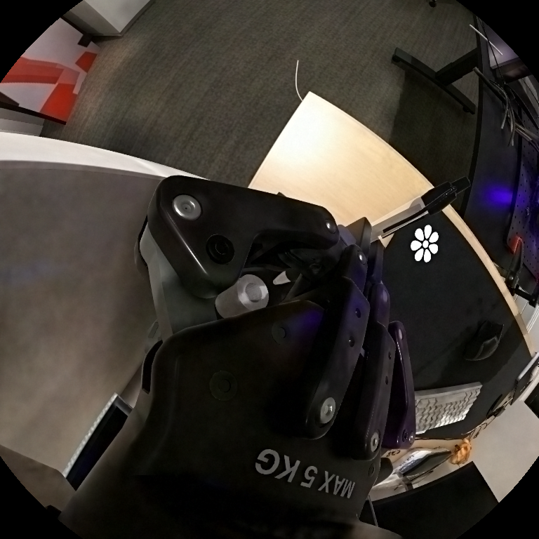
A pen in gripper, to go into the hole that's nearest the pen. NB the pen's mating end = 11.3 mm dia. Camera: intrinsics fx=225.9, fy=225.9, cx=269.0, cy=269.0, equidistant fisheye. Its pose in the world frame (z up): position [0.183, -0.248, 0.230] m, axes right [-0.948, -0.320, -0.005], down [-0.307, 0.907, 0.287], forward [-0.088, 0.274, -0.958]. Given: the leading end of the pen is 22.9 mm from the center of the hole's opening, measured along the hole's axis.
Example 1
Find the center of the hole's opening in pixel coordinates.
[253, 292]
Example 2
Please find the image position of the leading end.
[274, 282]
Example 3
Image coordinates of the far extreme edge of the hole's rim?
[260, 289]
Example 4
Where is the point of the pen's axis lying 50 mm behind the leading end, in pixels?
[327, 255]
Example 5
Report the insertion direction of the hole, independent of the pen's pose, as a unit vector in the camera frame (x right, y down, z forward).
[-0.63, 0.35, 0.69]
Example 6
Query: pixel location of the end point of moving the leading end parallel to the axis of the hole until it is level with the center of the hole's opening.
[256, 291]
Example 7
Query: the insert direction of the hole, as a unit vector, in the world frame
[0.43, 0.71, -0.56]
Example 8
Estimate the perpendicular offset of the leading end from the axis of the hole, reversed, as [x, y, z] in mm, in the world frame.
[2.1, 1.0, 2.8]
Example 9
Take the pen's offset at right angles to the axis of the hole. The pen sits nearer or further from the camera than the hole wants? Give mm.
Further, 3.7 mm.
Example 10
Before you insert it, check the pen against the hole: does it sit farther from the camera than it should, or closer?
Farther
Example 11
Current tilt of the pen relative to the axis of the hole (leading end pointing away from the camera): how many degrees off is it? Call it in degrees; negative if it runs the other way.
-1
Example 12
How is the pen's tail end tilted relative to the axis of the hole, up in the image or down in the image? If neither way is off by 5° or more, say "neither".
neither
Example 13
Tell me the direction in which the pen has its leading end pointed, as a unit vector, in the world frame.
[0.43, 0.72, -0.55]
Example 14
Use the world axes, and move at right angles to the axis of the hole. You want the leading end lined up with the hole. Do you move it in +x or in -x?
+x
